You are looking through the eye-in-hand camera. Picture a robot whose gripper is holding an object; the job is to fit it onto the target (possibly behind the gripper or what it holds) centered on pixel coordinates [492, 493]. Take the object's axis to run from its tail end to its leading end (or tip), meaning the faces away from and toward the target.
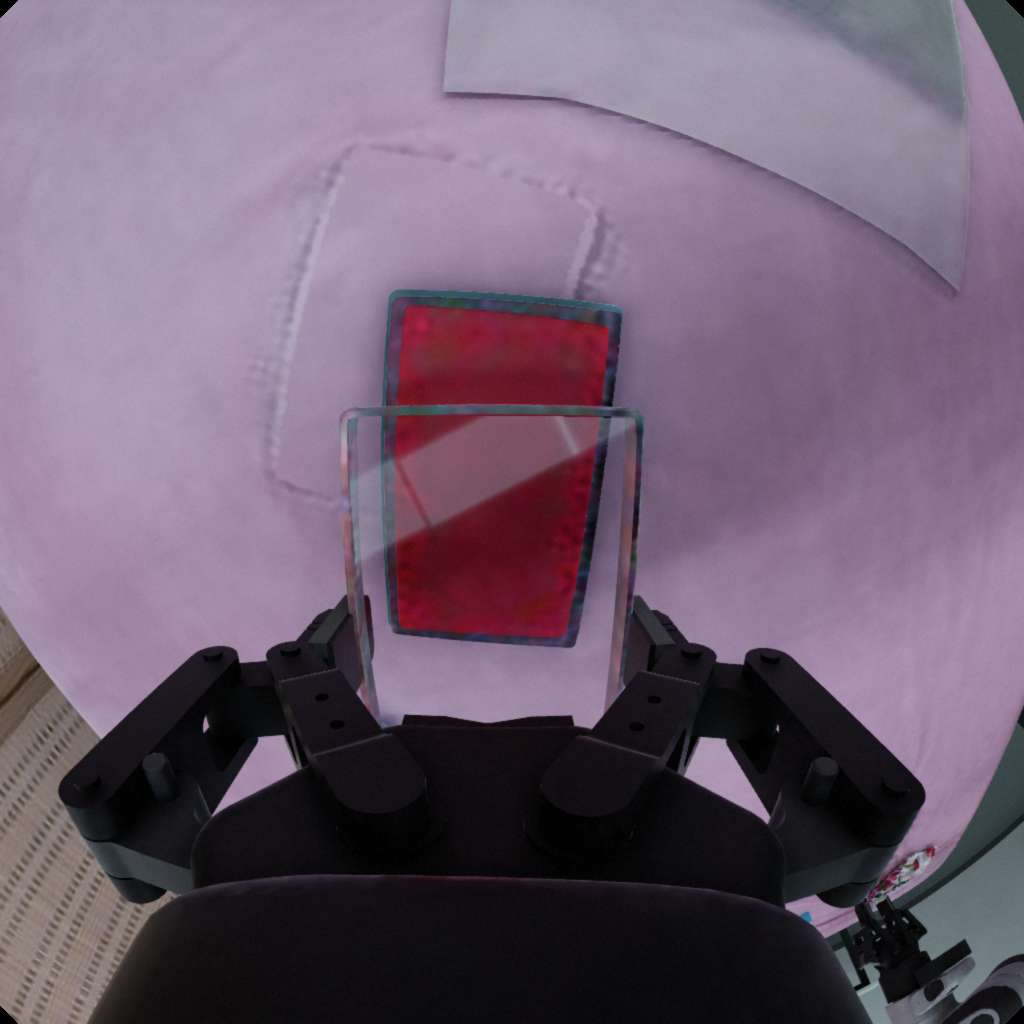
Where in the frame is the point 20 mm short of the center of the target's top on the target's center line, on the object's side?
(492, 516)
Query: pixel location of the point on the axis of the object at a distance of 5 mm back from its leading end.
(489, 639)
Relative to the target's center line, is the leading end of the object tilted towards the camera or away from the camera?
Away
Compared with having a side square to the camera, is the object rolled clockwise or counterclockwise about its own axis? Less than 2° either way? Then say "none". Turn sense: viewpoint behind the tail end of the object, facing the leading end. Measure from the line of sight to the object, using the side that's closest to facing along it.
none
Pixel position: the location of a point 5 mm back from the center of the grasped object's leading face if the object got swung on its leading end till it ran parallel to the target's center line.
(489, 641)
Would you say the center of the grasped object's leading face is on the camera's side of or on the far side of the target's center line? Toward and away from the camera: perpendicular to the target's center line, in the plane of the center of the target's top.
Far side
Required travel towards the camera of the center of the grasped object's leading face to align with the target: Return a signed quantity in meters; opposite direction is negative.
0.031
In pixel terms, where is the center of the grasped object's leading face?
(489, 631)
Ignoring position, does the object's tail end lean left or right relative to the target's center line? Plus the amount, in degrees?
0.2° left
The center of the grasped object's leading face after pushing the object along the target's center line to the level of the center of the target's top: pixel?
(490, 576)
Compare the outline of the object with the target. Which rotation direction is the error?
Counterclockwise
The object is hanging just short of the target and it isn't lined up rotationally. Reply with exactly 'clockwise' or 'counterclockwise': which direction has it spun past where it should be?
counterclockwise
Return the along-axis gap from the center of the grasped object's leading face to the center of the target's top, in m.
0.033
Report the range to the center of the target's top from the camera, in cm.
16.0 cm
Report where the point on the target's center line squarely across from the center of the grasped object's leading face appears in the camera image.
(492, 534)
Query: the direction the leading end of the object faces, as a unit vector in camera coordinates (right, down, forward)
[-0.03, -0.23, 0.97]
